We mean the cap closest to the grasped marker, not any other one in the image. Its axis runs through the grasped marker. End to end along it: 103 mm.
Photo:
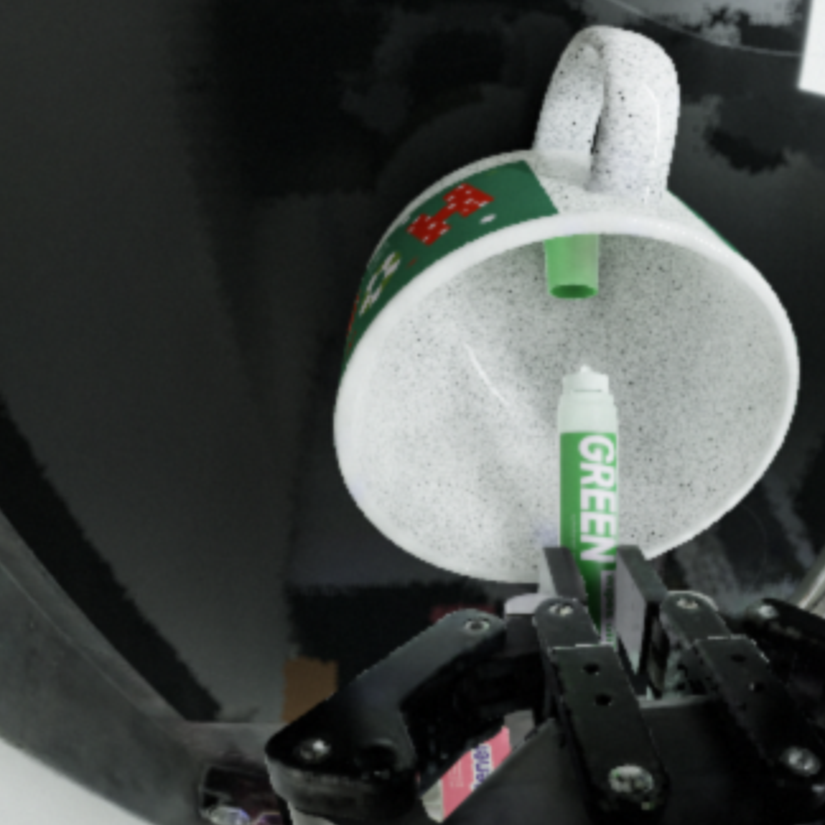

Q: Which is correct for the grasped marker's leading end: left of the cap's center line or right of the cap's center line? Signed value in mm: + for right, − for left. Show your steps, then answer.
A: Leading end at (585,365), cap at (572,291)
Gap along the axis ≈ 24.9 mm
Pushed straight in, it lands at (584,287)
Its miss has a component of 11.6 px right
Scale that way ≈ 3.21 px/mm
Offset = 11.6 / 3.21 = 3.6 mm
=> 3.6

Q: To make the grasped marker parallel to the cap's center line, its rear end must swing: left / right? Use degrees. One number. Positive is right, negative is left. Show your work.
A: Leading end at (585,365)
50 mm back along its center line: (588,533)
If it were straight, that would be at (584,533)
The difference has a component of 4.1 px right
At about 3.38 px/mm, that's 4.1 / 3.38 = 1.2 mm
Its rear end leans asin(1.2 / 50) = 1° that way, so its leading end points left
=> -1
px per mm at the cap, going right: 3.2
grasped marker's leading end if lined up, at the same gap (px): (573,368)
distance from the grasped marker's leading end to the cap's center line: 5.4 mm
